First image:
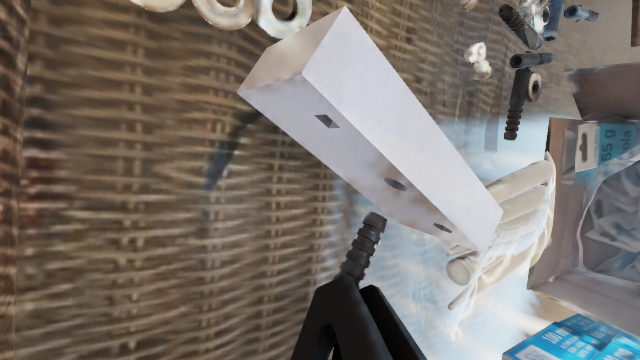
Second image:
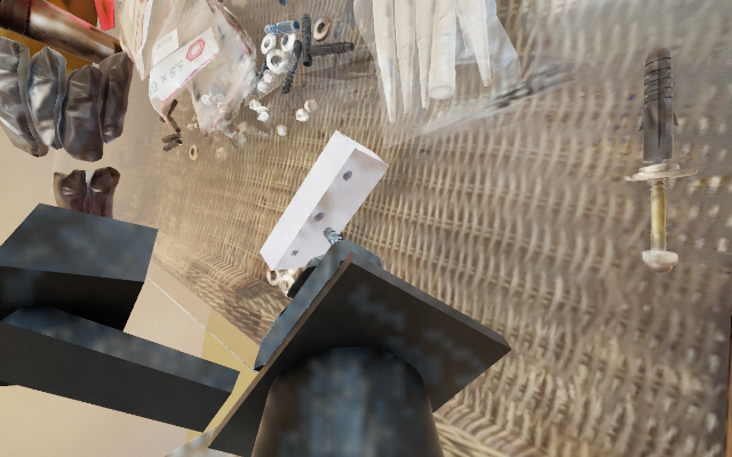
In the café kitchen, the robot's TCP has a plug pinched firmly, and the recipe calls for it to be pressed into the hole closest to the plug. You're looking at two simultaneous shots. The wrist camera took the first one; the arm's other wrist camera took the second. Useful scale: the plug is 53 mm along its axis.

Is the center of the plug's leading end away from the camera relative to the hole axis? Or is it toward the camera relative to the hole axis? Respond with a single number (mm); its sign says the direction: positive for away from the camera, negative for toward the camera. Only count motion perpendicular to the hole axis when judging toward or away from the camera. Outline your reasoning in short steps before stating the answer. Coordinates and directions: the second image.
The second image: leading end at (327, 230), hole at (319, 217)
The first image: leading end at (378, 215), hole at (395, 184)
Let g be the gap along the axis, d the offset away from the second image's camera, and s the offset to the right in the second image
s ≈ -2.0 mm
In the second image it looks 11.5 mm out along the axis: 0.84 g + 0.55 d = 11.5
In the first image it looks 0.0 mm across the axis (right is positive): -0.96 d + 0.28 s = 0.0
Solving: g = 14.1 mm, d = -0.6 mm
So: -0.6
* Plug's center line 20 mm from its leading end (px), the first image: (355, 264)
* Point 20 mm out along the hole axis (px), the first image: (371, 229)
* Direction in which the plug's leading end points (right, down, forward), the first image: [0.46, -0.86, 0.21]
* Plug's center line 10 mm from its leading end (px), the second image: (334, 239)
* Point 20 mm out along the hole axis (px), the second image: (333, 234)
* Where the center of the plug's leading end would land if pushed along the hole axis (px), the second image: (316, 218)
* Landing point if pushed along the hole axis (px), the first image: (396, 183)
